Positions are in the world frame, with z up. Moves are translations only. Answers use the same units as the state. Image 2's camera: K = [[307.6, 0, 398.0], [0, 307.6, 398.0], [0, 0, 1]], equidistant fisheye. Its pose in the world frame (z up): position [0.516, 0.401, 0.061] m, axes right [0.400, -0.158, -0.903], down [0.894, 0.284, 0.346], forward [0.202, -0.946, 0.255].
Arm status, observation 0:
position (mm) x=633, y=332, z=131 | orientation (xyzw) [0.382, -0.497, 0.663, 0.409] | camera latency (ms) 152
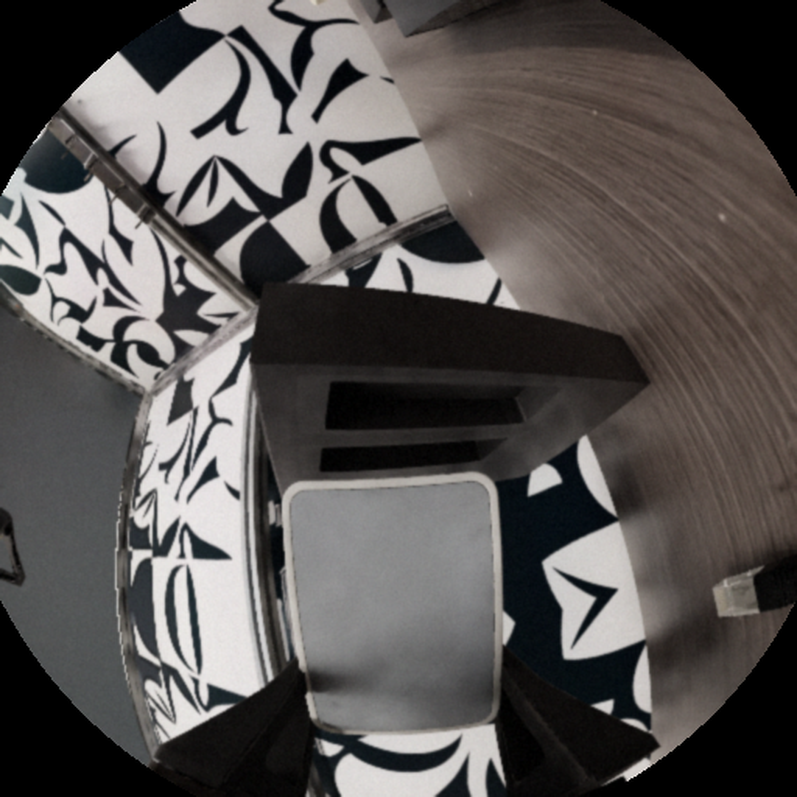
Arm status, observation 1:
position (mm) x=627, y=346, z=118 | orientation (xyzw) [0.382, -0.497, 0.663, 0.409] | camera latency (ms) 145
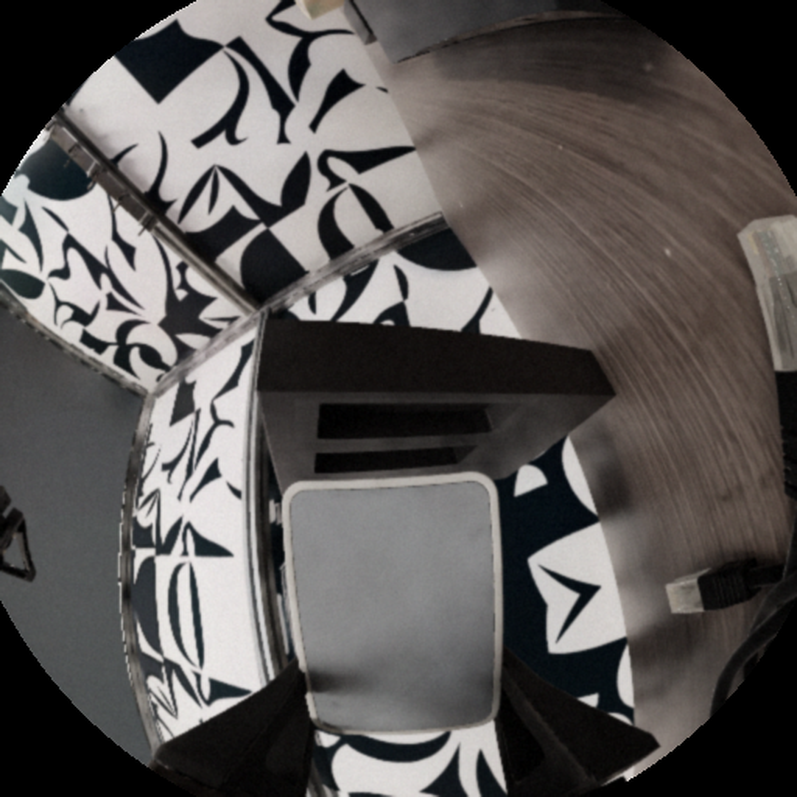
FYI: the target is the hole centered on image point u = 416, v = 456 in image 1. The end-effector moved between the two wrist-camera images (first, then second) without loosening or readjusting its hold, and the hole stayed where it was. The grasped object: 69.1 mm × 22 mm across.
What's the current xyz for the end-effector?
x=627, y=346, z=118
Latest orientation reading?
[0.382, -0.497, 0.663, 0.409]
